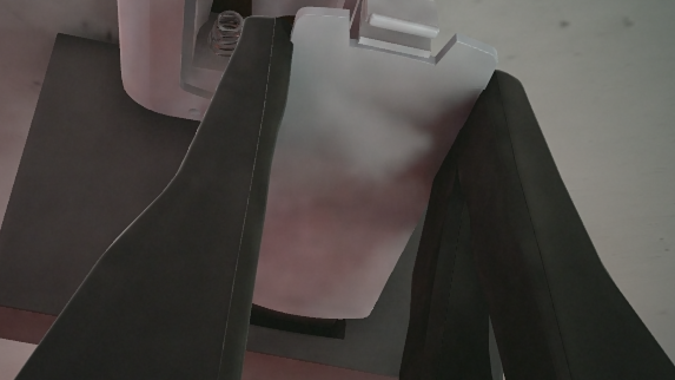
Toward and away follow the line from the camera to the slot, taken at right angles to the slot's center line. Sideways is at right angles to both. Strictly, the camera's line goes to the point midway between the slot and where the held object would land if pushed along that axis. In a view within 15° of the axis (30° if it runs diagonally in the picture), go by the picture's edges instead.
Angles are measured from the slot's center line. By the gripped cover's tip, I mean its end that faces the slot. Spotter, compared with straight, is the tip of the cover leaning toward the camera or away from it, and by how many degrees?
Toward the camera, 15°
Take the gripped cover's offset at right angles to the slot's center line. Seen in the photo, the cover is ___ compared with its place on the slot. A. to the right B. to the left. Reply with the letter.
A
